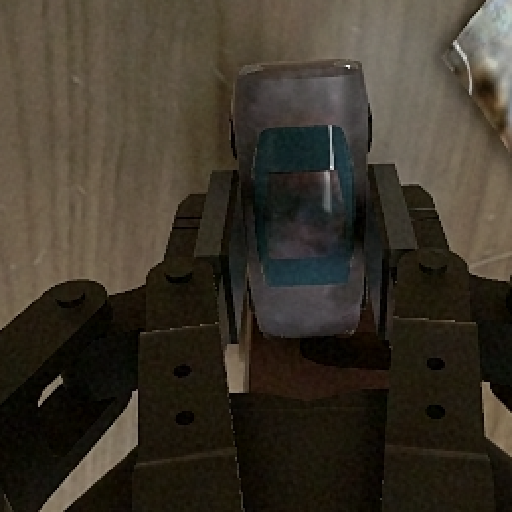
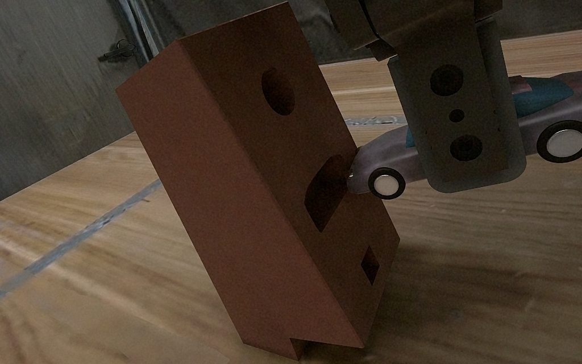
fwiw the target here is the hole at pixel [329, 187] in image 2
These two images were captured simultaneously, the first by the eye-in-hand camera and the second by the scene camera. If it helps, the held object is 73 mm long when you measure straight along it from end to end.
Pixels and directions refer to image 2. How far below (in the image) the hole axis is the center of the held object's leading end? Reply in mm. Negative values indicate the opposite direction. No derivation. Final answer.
-3.8
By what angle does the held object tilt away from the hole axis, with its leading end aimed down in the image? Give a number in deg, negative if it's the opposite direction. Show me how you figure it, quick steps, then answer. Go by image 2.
Leading end at [350, 171]
50 mm back along its center line: [516, 125]
If it were straight, that would be at [518, 132]
The difference has a component of 8.0 px up in the image
At about 3.72 px/mm, that's 8.0 / 3.72 = 2.2 mm
Its rear end leans asin(2.2 / 50) = 3° that way, so its leading end points down in the image
Answer: 3
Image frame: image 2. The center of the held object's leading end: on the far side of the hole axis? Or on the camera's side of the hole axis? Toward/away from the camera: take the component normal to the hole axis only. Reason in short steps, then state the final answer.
Image 2: leading end at [350, 171], hole at [329, 187]
Image 1: leading end at [308, 334], hole at [358, 349]
Let g be the gap along the axis, d the offset away from image 2's camera, and s the offset downward in image 2
s ≈ -3.8 mm
In image 2 it looks 8.4 mm out along the axis: 0.84 g + 0.54 d + 0.01 s = 8.4
In image 1 it looks -13.5 mm across the axis (right is positive): -0.98 d + 0.21 s = -13.5
Solving: g = 1.7 mm, d = 13.0 mm
Answer: Far side
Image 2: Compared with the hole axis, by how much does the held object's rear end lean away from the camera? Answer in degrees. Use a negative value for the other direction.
9
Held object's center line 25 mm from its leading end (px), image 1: [305, 257]
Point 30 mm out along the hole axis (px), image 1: [380, 259]
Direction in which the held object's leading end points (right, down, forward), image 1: [0.06, 0.76, 0.64]
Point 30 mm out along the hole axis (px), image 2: [422, 168]
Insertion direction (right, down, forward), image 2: [-0.76, 0.18, 0.63]
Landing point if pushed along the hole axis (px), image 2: [346, 172]
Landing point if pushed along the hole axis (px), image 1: [308, 339]
